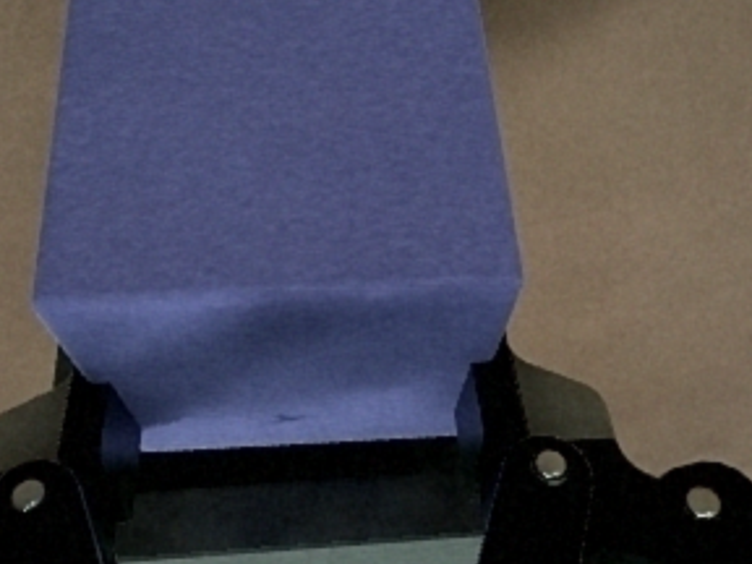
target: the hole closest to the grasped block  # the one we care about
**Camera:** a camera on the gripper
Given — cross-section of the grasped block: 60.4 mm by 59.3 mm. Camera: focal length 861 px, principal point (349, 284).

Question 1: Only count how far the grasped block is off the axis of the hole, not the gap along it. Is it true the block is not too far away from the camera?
No

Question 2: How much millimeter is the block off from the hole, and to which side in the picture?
8.7 mm to the right

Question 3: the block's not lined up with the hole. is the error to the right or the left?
to the right

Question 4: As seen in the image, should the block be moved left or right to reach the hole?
Left

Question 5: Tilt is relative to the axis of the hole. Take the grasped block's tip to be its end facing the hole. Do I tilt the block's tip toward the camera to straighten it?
Yes.

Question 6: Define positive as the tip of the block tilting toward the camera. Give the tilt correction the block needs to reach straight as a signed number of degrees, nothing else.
6

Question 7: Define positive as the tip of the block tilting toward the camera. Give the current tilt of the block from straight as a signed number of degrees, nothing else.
-6
